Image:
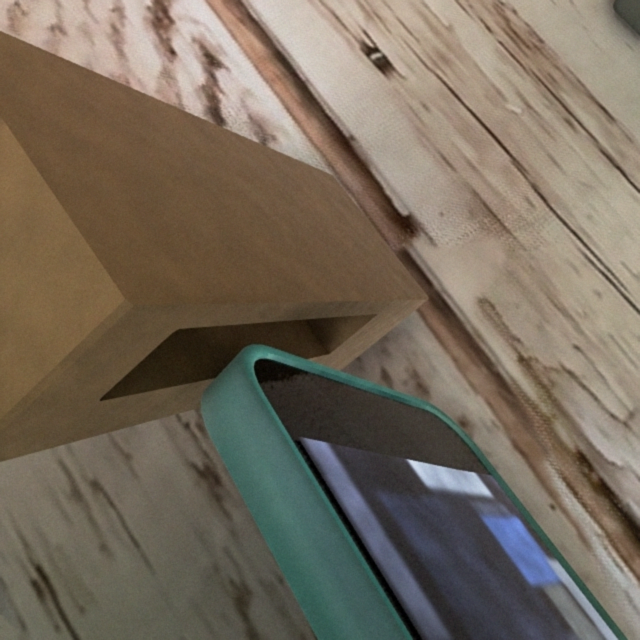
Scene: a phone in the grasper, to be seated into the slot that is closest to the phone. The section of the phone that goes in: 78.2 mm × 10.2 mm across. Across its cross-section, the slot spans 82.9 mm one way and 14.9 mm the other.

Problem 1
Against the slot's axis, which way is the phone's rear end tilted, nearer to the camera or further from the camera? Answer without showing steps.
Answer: nearer
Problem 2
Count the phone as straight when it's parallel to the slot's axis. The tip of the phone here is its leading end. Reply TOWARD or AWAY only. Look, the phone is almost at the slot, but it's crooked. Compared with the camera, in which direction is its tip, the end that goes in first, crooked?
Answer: AWAY
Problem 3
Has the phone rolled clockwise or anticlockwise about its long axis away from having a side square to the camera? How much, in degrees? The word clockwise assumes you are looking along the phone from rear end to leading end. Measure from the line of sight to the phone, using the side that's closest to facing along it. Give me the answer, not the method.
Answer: 21° anticlockwise
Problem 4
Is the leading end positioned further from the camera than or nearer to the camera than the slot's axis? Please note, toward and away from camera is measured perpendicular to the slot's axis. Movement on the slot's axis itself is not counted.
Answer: further
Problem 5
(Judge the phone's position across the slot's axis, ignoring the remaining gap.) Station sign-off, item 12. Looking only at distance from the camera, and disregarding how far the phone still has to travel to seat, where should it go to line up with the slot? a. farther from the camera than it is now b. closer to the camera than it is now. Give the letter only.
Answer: b
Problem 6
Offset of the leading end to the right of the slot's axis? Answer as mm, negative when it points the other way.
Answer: 4
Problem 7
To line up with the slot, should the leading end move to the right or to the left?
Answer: left
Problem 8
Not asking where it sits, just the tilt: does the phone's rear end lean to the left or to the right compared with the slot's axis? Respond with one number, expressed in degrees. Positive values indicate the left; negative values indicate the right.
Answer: 2
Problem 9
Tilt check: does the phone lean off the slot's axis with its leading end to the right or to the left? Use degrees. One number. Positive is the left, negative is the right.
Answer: -2
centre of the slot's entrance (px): (276, 346)
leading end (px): (338, 392)
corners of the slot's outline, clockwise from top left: (95, 403), (176, 329), (378, 313), (328, 354)
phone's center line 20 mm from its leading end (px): (395, 476)
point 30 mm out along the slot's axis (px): (381, 491)
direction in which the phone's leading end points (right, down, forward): [-0.48, -0.68, 0.56]
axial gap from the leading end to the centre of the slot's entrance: 11 mm
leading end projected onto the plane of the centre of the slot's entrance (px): (304, 346)
